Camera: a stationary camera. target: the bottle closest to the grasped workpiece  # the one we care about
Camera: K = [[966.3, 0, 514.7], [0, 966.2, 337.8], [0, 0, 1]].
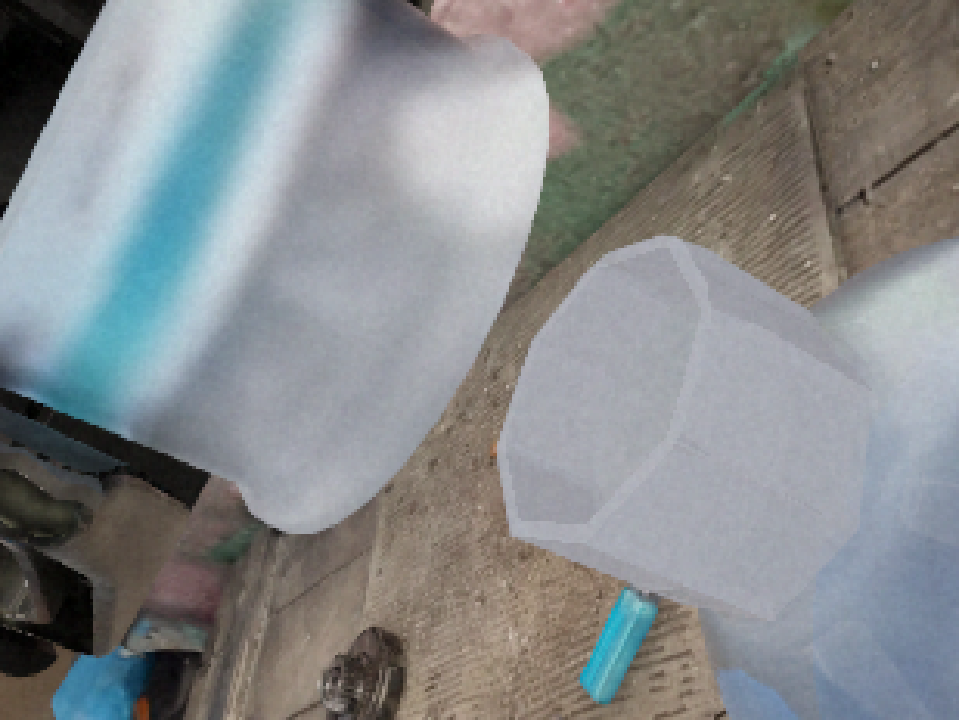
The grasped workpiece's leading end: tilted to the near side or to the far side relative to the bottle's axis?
Far side

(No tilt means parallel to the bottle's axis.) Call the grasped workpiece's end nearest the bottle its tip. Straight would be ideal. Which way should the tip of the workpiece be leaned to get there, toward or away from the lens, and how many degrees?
Toward the lens, 4.2°
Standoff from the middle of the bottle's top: 21.9 mm
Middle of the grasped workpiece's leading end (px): (383, 282)
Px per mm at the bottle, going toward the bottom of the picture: 12.1
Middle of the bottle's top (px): (588, 386)
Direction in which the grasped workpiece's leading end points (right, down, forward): [0.79, 0.38, 0.49]

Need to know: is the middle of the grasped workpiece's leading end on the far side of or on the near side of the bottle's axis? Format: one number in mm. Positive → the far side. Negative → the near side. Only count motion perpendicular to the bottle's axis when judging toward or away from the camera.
-7.6
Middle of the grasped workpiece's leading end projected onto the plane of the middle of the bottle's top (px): (636, 405)

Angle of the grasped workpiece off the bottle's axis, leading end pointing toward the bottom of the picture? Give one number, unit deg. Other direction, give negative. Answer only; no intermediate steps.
-0.5
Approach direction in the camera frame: [0.81, 0.40, 0.43]
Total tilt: 4.2 degrees
